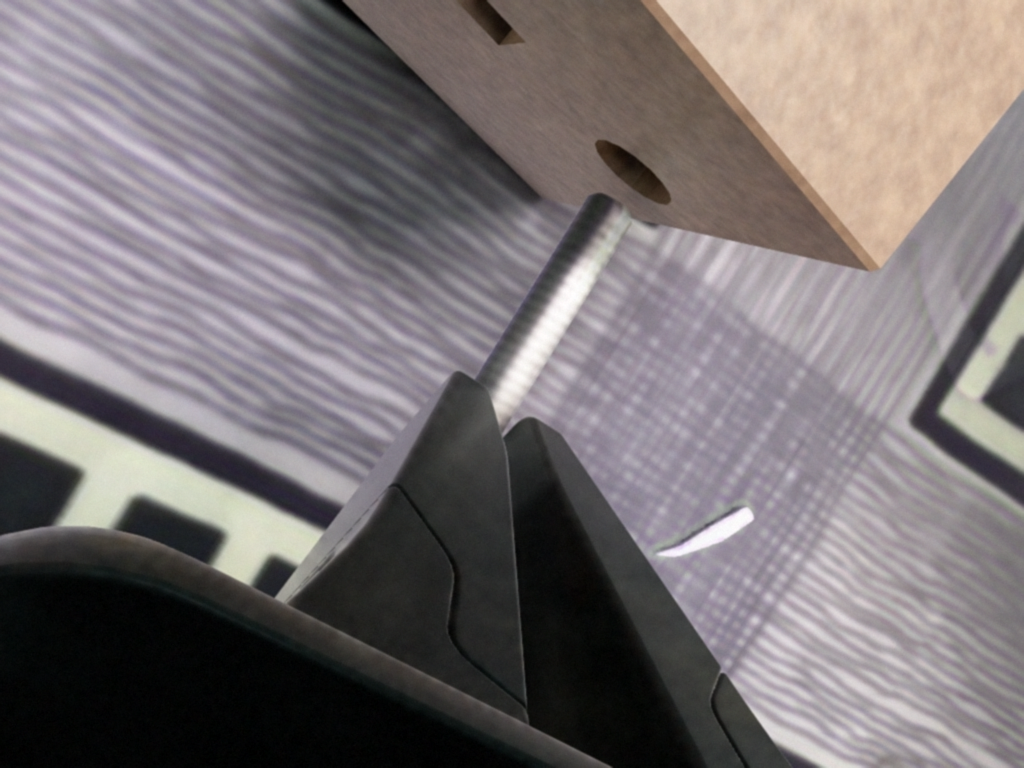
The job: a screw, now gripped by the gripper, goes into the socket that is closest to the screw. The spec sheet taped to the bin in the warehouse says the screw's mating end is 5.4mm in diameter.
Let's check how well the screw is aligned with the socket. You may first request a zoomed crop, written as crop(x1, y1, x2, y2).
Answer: crop(320, 40, 740, 460)
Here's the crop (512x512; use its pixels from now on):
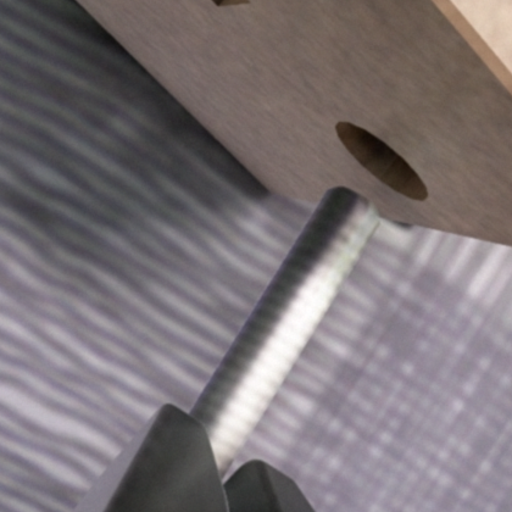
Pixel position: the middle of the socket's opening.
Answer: [381, 161]
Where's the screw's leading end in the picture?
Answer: [357, 199]
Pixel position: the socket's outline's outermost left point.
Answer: [335, 123]
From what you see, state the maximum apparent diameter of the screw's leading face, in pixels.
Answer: 63
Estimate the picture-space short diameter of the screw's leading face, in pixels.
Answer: 14
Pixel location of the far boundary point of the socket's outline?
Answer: [371, 174]
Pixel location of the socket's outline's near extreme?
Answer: [392, 148]
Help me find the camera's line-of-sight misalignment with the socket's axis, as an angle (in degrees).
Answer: 74
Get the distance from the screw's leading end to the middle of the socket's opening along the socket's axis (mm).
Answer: 2.4
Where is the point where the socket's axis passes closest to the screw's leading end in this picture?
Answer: [363, 183]
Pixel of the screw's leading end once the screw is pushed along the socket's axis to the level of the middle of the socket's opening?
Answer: [374, 178]
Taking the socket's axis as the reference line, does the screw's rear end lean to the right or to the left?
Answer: right
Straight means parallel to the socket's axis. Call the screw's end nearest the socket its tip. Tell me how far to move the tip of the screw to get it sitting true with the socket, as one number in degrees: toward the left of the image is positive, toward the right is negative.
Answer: -7°
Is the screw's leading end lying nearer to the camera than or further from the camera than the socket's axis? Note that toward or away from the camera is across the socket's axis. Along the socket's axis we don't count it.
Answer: further
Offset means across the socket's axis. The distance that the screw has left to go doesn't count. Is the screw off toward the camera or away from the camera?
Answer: away from the camera
